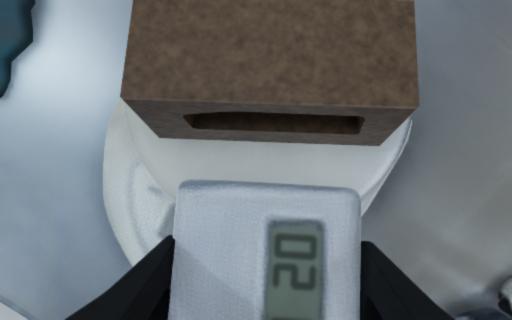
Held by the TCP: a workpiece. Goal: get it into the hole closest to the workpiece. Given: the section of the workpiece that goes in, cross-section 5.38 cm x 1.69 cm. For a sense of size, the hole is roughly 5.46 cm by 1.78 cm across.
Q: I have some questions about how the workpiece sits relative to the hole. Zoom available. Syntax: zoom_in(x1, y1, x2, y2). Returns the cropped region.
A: zoom_in(130, 20, 430, 320)
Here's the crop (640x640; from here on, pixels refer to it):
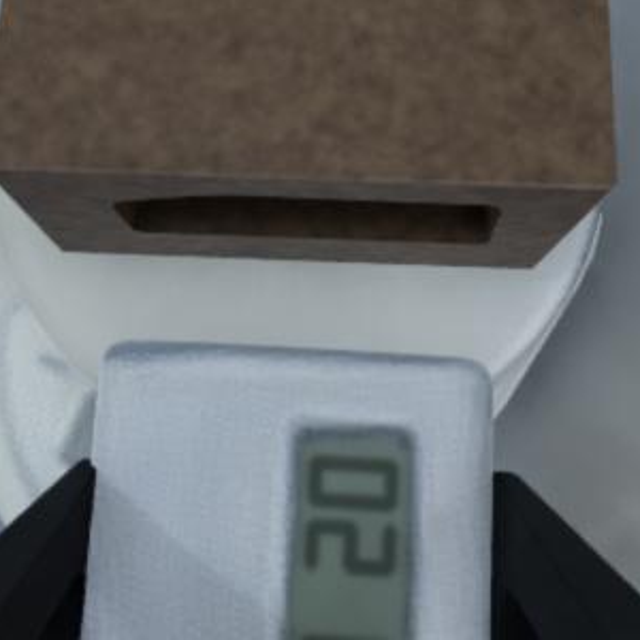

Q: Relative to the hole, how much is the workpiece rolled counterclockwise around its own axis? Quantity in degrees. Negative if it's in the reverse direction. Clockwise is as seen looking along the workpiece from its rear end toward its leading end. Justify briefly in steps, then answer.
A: Across its leading end, its midline runs from [113, 340] to [485, 362]
Matched to the hole, that would run from [114, 341] to [486, 362]
So it's rolled about 1° clockwise
=> -1

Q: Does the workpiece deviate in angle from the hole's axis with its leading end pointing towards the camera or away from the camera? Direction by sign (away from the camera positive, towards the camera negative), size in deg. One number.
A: -3

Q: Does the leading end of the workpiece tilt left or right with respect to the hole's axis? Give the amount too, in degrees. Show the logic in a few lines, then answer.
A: Leading end at [298, 351]
30 mm back along its center line: [286, 575]
If it were straight, that would be at [289, 577]
The difference has a component of 3.0 px left
At about 7.58 px/mm, that's 3.0 / 7.58 = 0.4 mm
Its rear end leans asin(0.4 / 30) = 1° that way, so its leading end points right
=> 1 deg right

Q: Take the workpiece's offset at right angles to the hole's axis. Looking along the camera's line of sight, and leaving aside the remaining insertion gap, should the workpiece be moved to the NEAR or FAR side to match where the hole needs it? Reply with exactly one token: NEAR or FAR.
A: NEAR

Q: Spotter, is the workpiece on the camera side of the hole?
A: No
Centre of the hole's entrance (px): [306, 219]
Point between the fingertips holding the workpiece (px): [291, 498]
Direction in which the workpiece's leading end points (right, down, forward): [0.06, -0.98, 0.17]
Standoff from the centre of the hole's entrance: 18.8 mm
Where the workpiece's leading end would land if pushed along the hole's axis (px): [303, 223]
